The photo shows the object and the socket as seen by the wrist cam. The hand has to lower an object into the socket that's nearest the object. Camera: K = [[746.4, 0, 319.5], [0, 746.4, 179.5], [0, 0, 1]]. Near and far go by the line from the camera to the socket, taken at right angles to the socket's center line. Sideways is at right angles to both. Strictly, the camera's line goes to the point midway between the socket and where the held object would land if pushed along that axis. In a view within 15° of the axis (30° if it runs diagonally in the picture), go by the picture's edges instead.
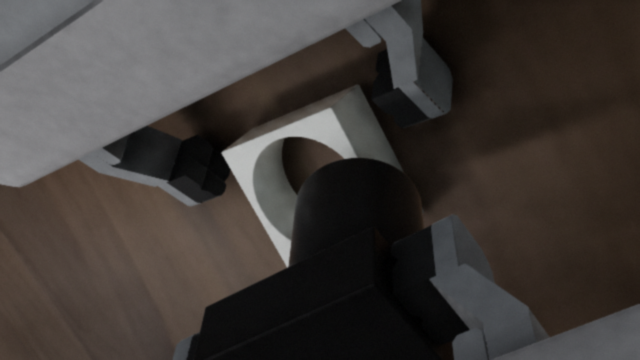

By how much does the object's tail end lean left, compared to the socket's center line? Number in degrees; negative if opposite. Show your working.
Leading end at (358, 208)
50 mm back along its center line: (357, 342)
If it were straight, that would be at (270, 311)
The difference has a component of 85.1 px right
At about 4.3 px/mm, that's 85.1 / 4.3 = 19.8 mm
Its tail end leans asin(19.8 / 50) = 23° that way, so its leading end points left
=> -23
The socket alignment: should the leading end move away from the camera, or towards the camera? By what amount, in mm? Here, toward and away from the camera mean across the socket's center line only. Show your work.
Leading end at (358, 208), socket at (308, 196)
Gap along the axis ≈ 12.6 mm
Pushed straight in, it lands at (375, 188)
Its miss has a component of 51.3 px towards the camera
Scale that way ≈ 2.51 px/mm
Offset = 51.3 / 2.51 = 20.4 mm
=> 20.4 mm away
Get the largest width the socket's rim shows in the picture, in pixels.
129
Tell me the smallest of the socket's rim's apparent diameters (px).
97
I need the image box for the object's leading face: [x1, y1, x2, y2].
[295, 156, 421, 255]
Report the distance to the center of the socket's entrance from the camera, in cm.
23.7 cm
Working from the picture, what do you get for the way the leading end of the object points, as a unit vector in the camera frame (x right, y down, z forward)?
[0.04, -0.59, 0.80]
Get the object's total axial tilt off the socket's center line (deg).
25
